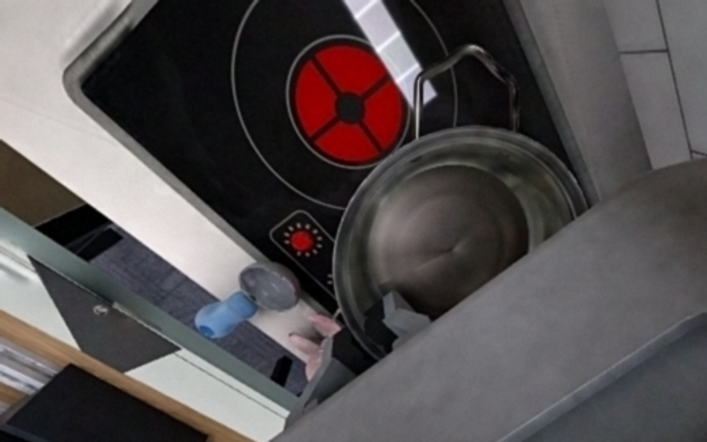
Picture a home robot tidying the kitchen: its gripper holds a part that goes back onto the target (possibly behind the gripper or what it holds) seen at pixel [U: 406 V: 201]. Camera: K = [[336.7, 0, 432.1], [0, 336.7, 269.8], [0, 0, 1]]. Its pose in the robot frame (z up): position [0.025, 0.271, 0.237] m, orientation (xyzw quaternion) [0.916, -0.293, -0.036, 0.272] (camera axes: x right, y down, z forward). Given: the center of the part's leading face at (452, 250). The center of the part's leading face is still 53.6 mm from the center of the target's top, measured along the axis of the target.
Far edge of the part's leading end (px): (467, 325)
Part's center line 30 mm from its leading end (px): (472, 271)
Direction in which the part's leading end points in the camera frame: [-0.20, -0.32, 0.93]
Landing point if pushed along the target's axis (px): (438, 207)
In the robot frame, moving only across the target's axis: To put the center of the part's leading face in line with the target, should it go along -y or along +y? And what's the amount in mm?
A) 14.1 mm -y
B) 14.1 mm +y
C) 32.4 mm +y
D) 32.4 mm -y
B
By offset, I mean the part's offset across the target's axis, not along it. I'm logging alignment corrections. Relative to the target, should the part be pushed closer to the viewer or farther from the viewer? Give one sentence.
It should be pushed closer to the viewer.
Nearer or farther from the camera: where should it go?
nearer
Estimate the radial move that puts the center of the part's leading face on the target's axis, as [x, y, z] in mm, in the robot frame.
[-13.0, 14.1, 0.0]
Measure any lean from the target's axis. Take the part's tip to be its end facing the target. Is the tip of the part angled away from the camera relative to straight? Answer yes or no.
yes
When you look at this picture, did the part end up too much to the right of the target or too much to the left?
right
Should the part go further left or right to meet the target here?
left
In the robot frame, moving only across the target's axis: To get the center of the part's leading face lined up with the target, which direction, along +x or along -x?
-x
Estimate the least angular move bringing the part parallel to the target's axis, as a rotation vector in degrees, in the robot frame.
[7, -12, 0]
